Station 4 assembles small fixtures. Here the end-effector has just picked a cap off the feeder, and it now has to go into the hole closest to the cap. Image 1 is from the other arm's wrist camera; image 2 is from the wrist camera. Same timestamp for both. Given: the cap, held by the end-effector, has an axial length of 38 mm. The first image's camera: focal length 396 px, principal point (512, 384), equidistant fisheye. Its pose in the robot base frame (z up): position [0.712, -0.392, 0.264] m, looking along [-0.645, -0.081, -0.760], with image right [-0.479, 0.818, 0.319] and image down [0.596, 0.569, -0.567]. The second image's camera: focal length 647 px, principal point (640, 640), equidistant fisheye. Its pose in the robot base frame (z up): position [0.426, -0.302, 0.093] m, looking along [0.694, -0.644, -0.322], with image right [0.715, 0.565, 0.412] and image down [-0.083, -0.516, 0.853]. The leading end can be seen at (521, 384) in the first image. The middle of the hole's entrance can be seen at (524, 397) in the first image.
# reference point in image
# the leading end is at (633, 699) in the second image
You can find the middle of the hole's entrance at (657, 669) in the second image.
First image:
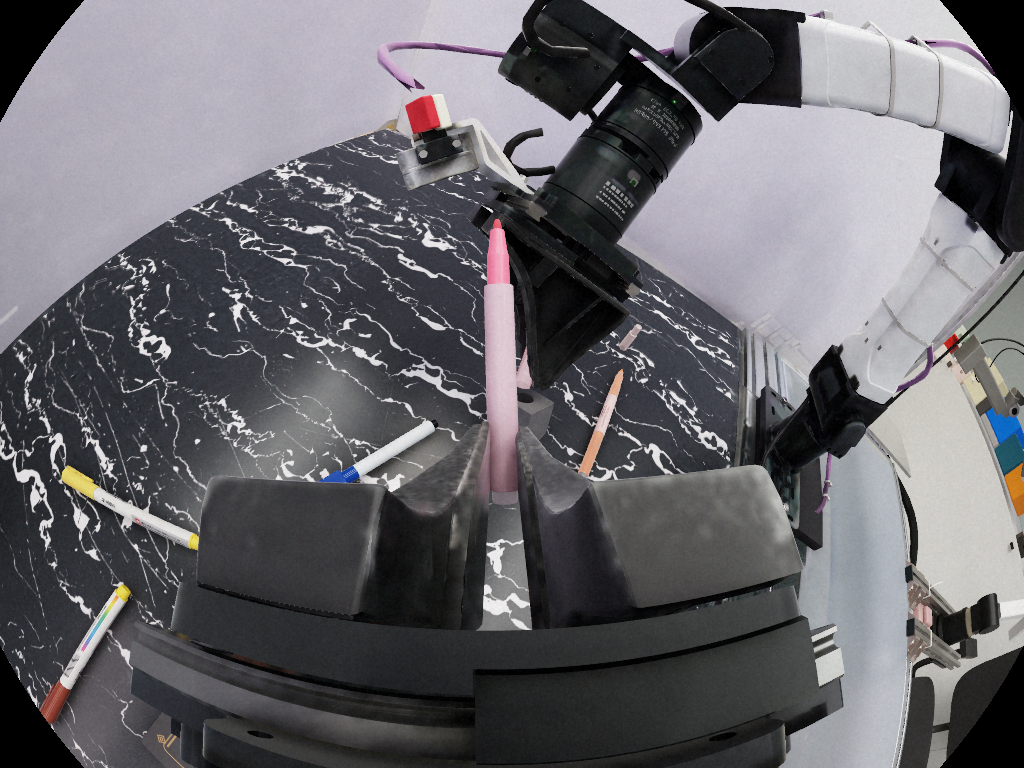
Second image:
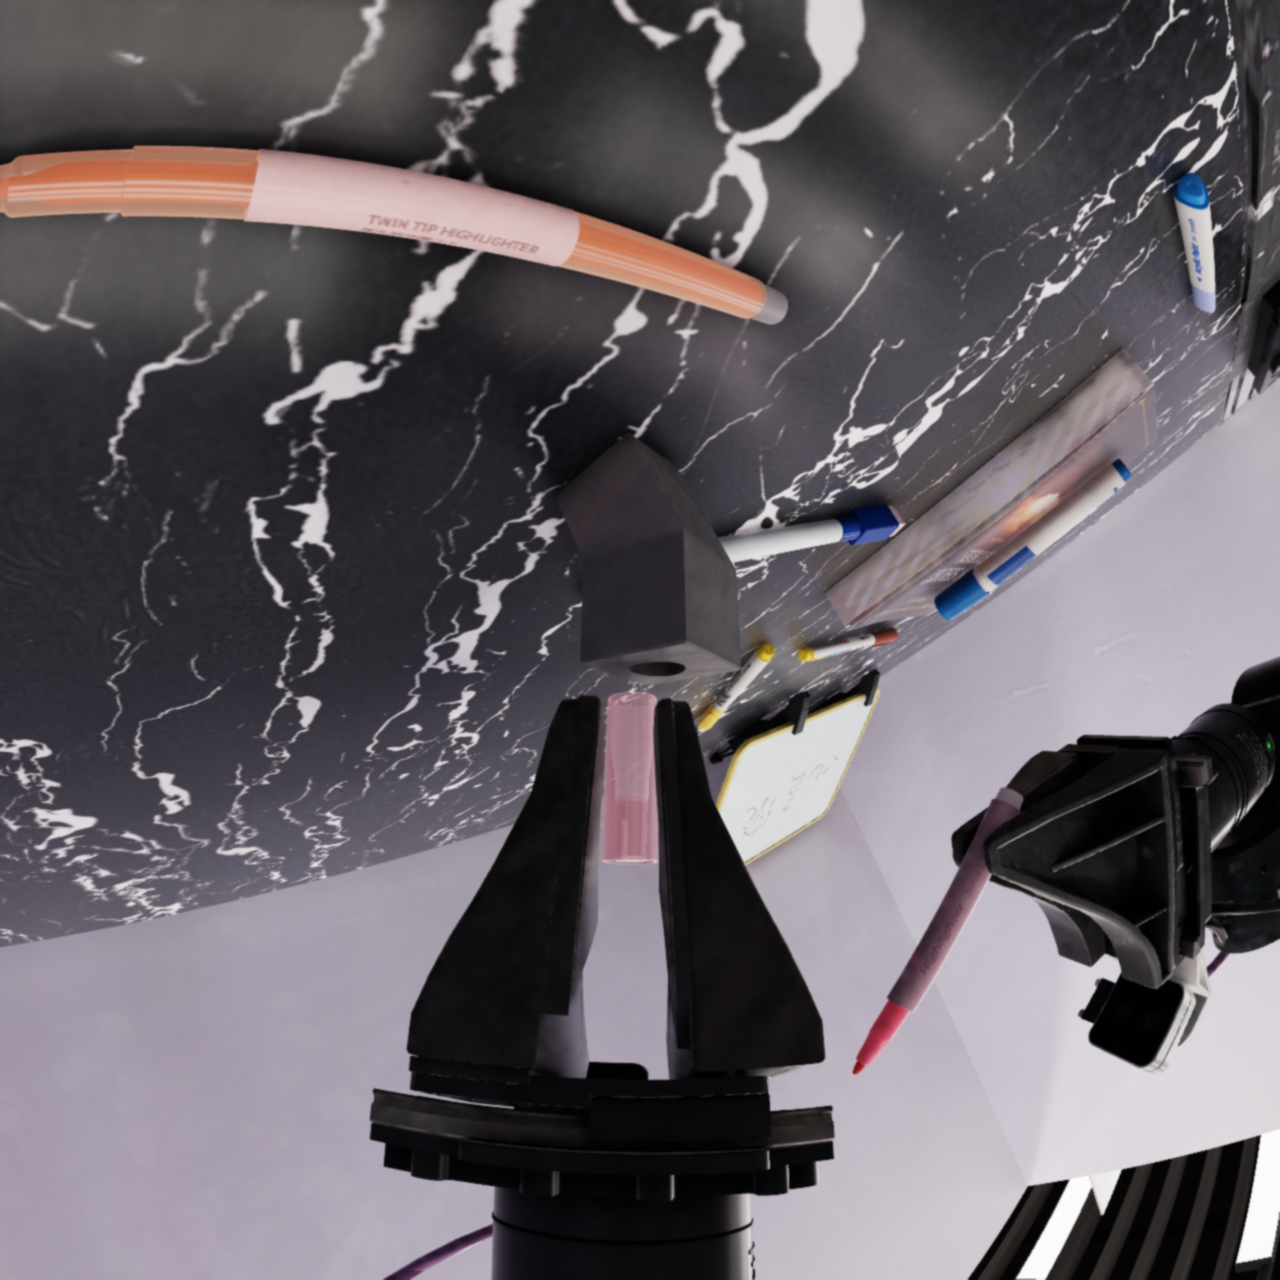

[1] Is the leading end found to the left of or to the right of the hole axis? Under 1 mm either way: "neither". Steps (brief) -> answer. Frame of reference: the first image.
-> Leading end at (521, 384), hole at (524, 397)
Gap along the axis ≈ 7.1 mm
Pushed straight in, it lands at (519, 393)
Its miss has a component of 5.3 px to the left
Scale that way ≈ 1.42 px/mm
Offset = 5.3 / 1.42 = 3.7 mm
Answer: left
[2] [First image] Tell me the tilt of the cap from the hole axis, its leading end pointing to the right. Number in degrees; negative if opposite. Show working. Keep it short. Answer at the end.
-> Leading end at (521, 384)
10 mm back along its center line: (526, 372)
If it were straight, that would be at (524, 372)
The difference has a component of 1.6 px to the right
At about 1.45 px/mm, that's 1.6 / 1.45 = 1.1 mm
Its back end leans asin(1.1 / 10) = 6° that way, so its leading end points to the left
Answer: -6
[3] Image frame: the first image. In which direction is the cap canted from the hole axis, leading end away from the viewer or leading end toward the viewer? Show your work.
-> If it were straight, the cap would be seen about 61° from end-on
It's seen about 65° from end-on
Its back end leans 65 - 61 = 4° away from the viewer, so its leading end points toward the viewer
Answer: toward
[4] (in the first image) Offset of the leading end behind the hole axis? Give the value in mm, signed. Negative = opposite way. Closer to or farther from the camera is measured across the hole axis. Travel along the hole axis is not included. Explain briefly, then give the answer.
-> The first image: leading end at (521, 384), hole at (524, 397)
The second image: leading end at (633, 699), hole at (657, 669)
Let g be the gap along the axis, d the offset away from the first image's camera, and s the offset to the right in the first image
s ≈ -3.7 mm
In the first image it looks 8.5 mm out along the axis: 0.86 g + 0.51 d = 8.5
In the second image it looks -5.9 mm across the axis (right is positive): -0.91 d + 0.41 s = -5.9
Solving: g = 7.0 mm, d = 4.8 mm
Answer: 4.8
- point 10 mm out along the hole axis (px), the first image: (527, 385)
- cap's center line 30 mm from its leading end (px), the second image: (631, 825)
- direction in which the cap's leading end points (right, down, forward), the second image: [0.01, -0.91, 0.42]
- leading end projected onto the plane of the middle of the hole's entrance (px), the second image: (633, 670)
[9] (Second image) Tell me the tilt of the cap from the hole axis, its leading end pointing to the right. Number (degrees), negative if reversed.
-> 1
